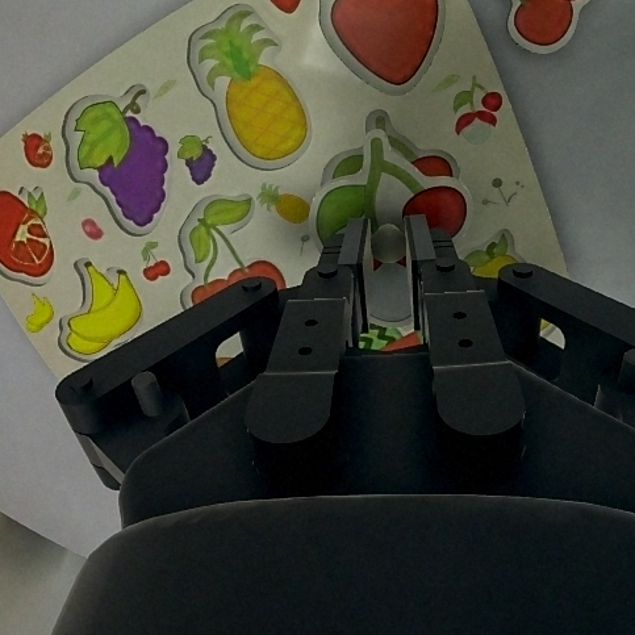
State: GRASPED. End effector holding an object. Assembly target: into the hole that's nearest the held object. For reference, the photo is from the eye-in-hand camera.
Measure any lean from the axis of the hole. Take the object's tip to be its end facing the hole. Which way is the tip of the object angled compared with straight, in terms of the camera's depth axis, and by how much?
Toward the camera, 7°

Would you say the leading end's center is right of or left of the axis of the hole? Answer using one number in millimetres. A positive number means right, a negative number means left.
-0.2

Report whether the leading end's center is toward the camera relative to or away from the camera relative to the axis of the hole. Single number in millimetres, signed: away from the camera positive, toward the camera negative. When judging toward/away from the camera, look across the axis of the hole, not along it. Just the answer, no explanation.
0.7

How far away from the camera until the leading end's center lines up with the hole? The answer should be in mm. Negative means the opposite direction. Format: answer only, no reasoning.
-0.7
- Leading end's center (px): (384, 237)
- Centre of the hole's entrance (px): (385, 205)
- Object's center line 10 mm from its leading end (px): (384, 251)
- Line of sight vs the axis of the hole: 18°
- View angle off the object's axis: 29°
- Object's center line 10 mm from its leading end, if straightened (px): (384, 248)
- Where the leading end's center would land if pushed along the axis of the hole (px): (385, 207)
